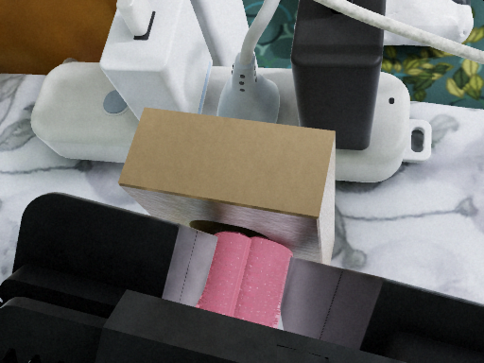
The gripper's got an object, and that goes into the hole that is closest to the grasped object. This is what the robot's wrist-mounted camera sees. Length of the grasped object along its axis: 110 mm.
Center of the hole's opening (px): [231, 235]
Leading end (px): [253, 243]
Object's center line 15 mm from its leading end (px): [243, 286]
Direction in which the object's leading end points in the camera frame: [0.24, -0.90, 0.36]
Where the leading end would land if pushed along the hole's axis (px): [254, 242]
